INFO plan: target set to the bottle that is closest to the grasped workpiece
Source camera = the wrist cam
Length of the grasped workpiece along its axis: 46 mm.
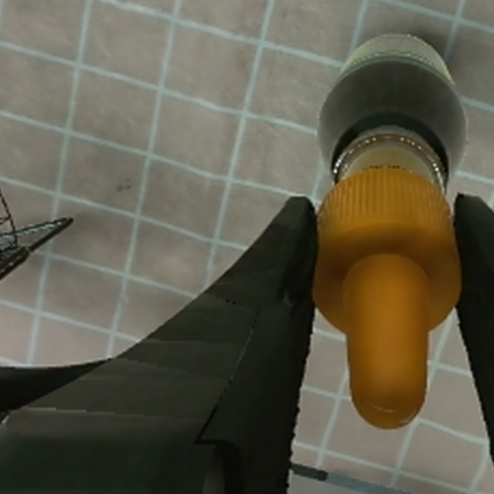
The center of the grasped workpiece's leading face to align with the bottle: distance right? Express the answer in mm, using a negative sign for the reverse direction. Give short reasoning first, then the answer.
Leading end at [384, 226], bottle at [385, 215]
Gap along the axis ≈ 4.8 mm
Pushed straight on, it lands at [385, 216]
Its miss has a component of 0.6 px left
Scale that way ≈ 4.2 px/mm
Offset = 0.6 / 4.2 = 0.1 mm
Answer: 0.1
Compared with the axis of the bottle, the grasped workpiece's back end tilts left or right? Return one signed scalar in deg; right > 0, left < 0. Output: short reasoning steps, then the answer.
Leading end at [384, 226]
30 mm back along its center line: [388, 331]
If it were straight, that would be at [378, 309]
The difference has a component of 12.0 px right
At about 5.8 px/mm, that's 12.0 / 5.8 = 2.1 mm
Its back end leans asin(2.1 / 30) = 4° that way, so its leading end points left
Answer: 4
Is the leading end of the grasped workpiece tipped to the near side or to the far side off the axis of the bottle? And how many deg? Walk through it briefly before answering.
Leading end at [384, 226]
30 mm back along its center line: [388, 331]
If it were straight, that would be at [378, 309]
The difference has a component of 22.0 px to the far side
At about 5.16 px/mm, that's 22.0 / 5.16 = 4.3 mm
Its back end leans asin(4.3 / 30) = 8° that way, so its leading end points to the near side
Answer: Near side, 8 degrees
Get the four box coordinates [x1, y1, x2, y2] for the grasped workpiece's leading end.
[316, 165, 452, 281]
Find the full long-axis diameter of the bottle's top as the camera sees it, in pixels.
106 px
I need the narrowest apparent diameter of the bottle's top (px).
98 px
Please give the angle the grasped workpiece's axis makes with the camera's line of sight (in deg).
36 degrees
